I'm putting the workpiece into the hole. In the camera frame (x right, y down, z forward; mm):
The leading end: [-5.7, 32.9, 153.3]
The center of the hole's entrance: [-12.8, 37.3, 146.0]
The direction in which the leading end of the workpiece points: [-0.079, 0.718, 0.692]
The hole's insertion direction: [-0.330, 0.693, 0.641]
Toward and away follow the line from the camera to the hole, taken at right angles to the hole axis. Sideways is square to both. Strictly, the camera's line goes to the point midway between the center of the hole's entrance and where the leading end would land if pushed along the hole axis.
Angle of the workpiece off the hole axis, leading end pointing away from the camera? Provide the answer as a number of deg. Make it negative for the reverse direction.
7

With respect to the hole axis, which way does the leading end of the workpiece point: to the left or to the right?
right

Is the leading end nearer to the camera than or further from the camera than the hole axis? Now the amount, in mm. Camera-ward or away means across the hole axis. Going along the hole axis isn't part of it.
10.4 mm further

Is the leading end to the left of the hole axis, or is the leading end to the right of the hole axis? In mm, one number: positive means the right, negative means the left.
3.7
